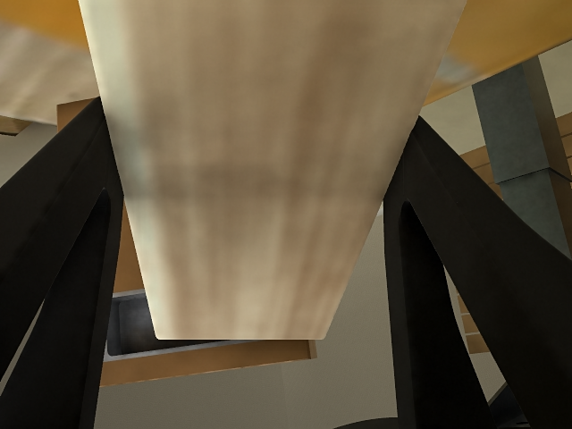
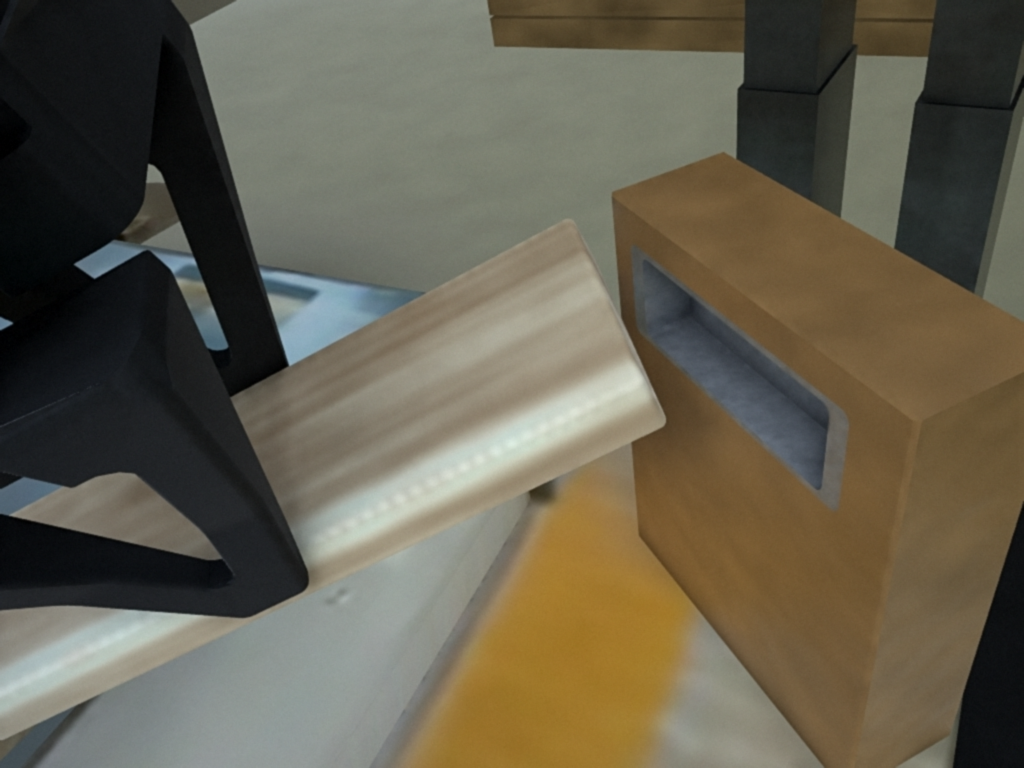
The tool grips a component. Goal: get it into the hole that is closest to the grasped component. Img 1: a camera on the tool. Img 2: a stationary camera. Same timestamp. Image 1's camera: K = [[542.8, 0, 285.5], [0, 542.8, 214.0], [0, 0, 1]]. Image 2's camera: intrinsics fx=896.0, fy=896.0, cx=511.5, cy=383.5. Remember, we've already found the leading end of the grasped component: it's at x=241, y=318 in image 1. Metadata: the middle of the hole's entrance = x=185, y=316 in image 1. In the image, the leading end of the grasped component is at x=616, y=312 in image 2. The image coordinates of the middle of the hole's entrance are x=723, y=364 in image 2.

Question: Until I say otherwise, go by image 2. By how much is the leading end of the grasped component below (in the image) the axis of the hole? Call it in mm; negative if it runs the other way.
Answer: -15.9
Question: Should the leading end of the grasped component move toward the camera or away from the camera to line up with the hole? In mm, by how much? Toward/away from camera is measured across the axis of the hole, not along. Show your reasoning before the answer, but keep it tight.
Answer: Image 2: leading end at x=616, y=312, hole at x=723, y=364
Image 1: leading end at x=241, y=318, hole at x=185, y=316
Let g be the gap along the axis, d the offset away from image 2's camera, and s the offset downward in image 2
s ≈ -15.9 mm
In image 2 it looks 13.7 mm out along the axis: 0.89 g + 0.45 d + 0.03 s = 13.7
In image 1 it looks -2.4 mm across the axis (down is positive): -0.86 d - 0.51 s = -2.4
Solving: g = 9.8 mm, d = 12.2 mm
Answer: toward, 12.2 mm
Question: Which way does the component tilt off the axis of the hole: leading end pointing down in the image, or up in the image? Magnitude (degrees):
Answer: up, 4°
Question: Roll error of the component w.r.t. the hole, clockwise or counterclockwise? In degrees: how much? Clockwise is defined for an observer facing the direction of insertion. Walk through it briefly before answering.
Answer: Across its leading end, its midline runs from x=603, y=287 to x=629, y=335
Matched to the hole, that would run from x=602, y=286 to x=630, y=337
So it's rolled about 5° clockwise
Answer: clockwise, 5°
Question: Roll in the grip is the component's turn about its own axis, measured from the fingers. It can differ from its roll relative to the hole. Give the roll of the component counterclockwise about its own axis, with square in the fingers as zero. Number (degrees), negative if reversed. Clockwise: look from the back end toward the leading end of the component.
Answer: 1
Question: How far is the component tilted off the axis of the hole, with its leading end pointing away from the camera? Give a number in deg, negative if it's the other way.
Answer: -25
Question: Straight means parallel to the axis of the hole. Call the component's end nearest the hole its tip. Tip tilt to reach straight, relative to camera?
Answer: 25° away from the camera.
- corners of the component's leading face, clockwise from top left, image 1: x=159, y=295, x=321, y=297, x=325, y=341, x=155, y=341
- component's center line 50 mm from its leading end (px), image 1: x=251, y=221
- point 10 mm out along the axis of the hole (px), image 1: x=175, y=314
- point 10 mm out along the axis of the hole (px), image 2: x=674, y=386
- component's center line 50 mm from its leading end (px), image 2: x=385, y=429
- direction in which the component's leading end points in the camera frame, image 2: [0.88, -0.44, -0.18]
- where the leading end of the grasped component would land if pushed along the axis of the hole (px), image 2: x=661, y=294
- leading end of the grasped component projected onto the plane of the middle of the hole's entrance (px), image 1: x=248, y=320
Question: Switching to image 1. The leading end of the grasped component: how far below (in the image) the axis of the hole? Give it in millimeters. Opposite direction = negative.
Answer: 1.4
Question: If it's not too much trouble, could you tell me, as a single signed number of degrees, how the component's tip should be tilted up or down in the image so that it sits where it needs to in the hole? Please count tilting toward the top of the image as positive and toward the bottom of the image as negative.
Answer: +21°
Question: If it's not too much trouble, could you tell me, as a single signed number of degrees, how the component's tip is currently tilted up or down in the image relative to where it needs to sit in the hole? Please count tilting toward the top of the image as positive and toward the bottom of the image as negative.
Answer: -21°
